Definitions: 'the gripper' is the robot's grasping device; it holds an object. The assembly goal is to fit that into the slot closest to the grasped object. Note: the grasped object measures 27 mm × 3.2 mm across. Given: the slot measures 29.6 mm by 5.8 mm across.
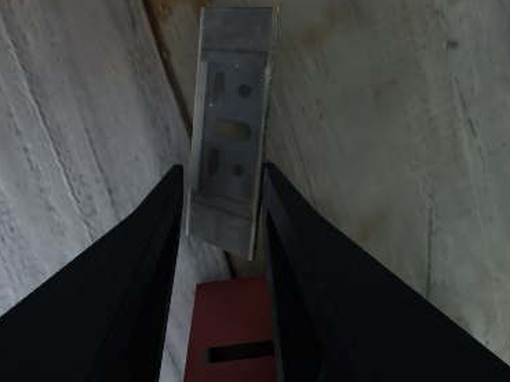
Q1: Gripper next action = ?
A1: Tilt the object's rear end 14° left, pivoting on its leading end. Twist it 28° counterclockwise, as seen from its rear end. Shift the object 5 mm right and 12 mm towards the camera. Then push it straight in.
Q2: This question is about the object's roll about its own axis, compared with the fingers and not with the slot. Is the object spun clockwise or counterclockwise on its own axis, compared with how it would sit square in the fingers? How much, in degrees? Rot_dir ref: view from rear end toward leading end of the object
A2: 29° clockwise
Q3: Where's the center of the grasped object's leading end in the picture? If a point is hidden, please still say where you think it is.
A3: [218, 245]
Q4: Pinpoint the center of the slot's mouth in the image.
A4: [252, 350]
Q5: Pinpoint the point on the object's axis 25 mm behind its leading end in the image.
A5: [224, 177]
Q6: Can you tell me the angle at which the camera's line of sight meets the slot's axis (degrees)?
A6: 46
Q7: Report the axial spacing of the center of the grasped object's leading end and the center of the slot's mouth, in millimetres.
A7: 31
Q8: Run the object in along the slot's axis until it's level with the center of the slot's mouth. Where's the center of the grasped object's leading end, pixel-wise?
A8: [233, 324]
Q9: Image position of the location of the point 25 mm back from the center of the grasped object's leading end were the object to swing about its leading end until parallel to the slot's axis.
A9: [206, 178]
